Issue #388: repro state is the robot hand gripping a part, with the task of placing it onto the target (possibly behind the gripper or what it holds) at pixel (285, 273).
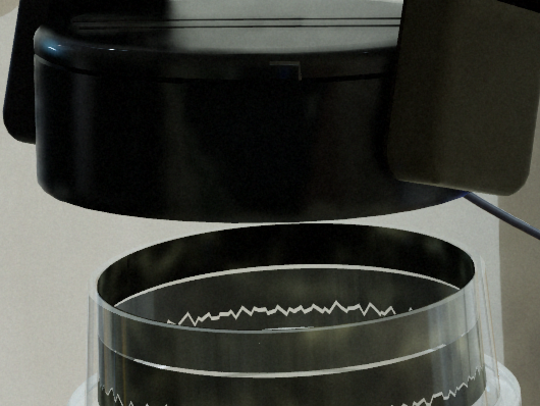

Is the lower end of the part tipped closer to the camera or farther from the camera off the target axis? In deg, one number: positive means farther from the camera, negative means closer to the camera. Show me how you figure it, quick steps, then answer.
If it were straight, the part would be seen about 76° from end-on
It's seen about 79° from end-on
Its rear end leans 79 - 76 = 3° farther from the camera, so its lower end points closer to the camera
So: -3
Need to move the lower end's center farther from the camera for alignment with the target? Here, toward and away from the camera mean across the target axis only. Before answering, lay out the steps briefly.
Lower end at (259, 178), target at (285, 273)
Gap along the axis ≈ 10.7 mm
Pushed straight on, it lands at (264, 263)
Its miss has a component of 11.0 px farther from the camera
Scale that way ≈ 2.25 px/mm
Offset = 11.0 / 2.25 = 4.9 mm
So: No
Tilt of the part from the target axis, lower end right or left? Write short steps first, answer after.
Lower end at (259, 178)
10 mm back along its center line: (258, 98)
If it were straight, that would be at (255, 99)
The difference has a component of 3.6 px right
At about 8.21 px/mm, that's 3.6 / 8.21 = 0.4 mm
Its rear end leans asin(0.4 / 10) = 2° that way, so its lower end points left
So: Left
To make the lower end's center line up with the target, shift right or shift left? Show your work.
Lower end at (259, 178), target at (285, 273)
Gap along the axis ≈ 10.7 mm
Pushed straight on, it lands at (264, 263)
Its miss has a component of 20.1 px left
Scale that way ≈ 8.18 px/mm
Offset = 20.1 / 8.18 = 2.5 mm
So: Right
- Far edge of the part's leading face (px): (257, 140)
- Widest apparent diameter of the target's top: 400 px
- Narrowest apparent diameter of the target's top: 111 px
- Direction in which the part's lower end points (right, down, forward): [0.02, 0.99, 0.15]
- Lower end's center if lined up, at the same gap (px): (280, 187)
